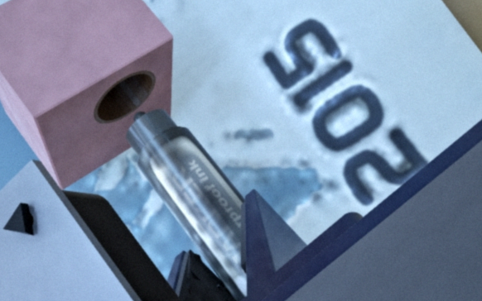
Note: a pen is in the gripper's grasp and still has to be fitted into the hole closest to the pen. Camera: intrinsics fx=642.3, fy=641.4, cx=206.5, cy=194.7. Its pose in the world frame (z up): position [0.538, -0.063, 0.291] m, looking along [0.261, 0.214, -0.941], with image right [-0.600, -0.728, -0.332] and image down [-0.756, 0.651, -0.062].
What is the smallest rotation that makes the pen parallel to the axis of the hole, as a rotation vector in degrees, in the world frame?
[0, -3, 0]
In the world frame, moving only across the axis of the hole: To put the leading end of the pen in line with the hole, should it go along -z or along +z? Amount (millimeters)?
+z, 0.1 mm
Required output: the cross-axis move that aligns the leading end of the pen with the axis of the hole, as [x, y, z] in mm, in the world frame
[0.0, -0.2, 0.1]
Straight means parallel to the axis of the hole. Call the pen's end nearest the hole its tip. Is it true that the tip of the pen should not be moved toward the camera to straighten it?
No
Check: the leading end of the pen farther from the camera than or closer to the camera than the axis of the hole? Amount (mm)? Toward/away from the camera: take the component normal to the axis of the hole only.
farther, 0.1 mm
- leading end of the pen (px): (137, 113)
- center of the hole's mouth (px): (125, 97)
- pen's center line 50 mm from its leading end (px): (226, 230)
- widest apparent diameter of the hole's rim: 65 px
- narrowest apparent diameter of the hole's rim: 30 px
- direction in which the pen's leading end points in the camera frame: [-0.58, -0.75, 0.31]
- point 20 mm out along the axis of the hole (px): (160, 142)
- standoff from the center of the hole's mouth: 7.0 mm
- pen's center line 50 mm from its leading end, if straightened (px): (229, 230)
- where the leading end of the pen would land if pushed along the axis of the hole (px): (124, 98)
